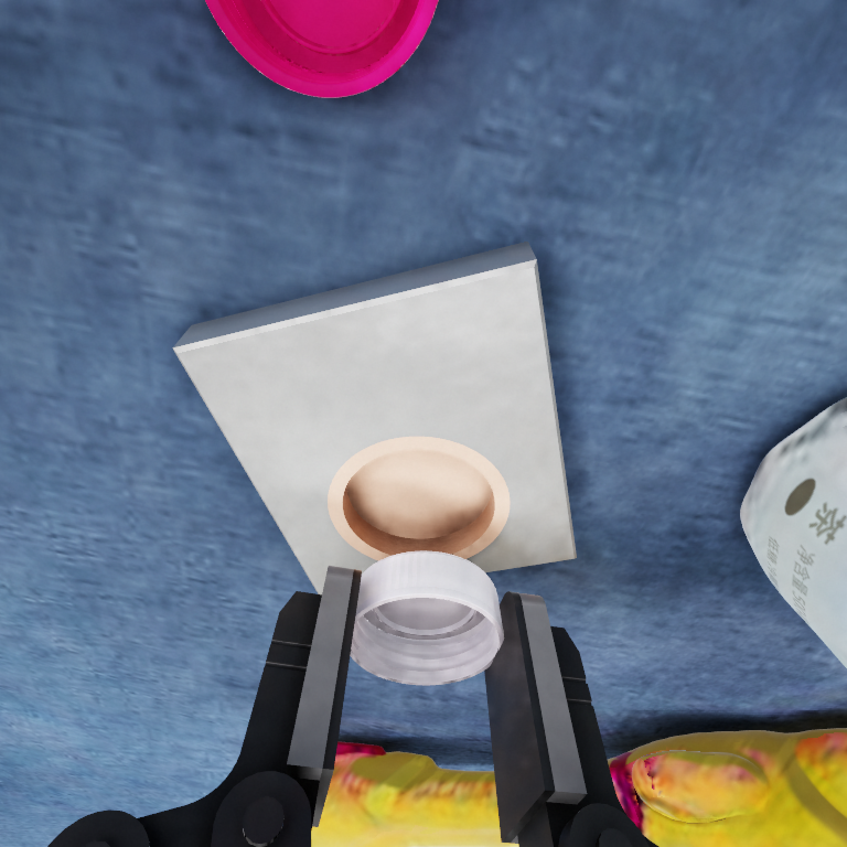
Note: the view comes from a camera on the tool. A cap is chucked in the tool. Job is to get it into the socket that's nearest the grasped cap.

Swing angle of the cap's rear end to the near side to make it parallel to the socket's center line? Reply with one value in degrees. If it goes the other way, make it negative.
0

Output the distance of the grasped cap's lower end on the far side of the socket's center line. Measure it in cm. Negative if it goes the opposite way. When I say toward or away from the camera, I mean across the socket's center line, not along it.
0.90

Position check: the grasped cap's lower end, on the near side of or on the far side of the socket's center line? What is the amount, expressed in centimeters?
Far side, 0.90 cm
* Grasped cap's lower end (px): [424, 596]
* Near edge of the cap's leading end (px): [425, 547]
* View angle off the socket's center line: 45 deg
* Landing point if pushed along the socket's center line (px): [425, 534]
